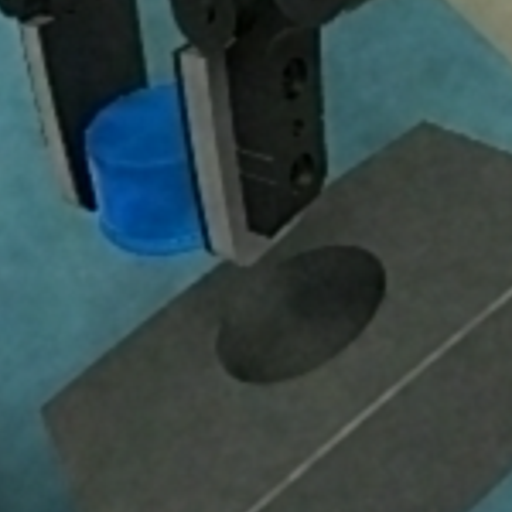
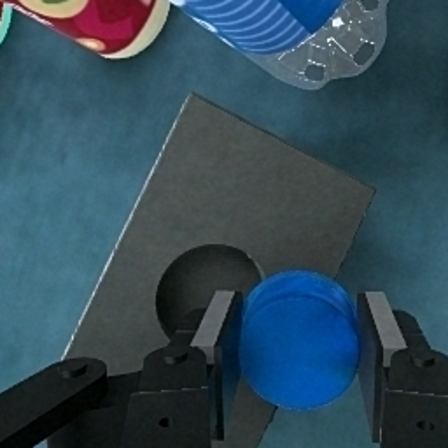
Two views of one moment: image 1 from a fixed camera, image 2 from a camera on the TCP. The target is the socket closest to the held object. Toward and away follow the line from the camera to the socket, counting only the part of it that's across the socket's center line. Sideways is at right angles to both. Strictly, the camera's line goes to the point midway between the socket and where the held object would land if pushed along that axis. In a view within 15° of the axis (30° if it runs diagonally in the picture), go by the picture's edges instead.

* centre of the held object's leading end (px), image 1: [182, 204]
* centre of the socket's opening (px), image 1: [298, 309]
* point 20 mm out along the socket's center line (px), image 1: [246, 219]
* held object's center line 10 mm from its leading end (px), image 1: [173, 154]
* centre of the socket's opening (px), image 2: [214, 301]
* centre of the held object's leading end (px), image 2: [299, 326]
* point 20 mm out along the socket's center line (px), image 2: [224, 317]
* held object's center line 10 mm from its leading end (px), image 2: [299, 342]
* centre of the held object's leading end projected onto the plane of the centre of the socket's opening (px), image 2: [281, 309]
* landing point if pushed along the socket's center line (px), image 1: [232, 288]

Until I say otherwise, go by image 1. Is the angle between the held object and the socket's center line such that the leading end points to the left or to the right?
left

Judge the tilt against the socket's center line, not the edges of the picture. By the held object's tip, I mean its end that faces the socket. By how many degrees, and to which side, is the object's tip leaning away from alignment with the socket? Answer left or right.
16 degrees, left

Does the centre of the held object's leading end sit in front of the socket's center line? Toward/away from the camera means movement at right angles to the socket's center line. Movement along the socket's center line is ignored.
no

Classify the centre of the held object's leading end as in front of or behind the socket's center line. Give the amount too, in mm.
19 mm behind
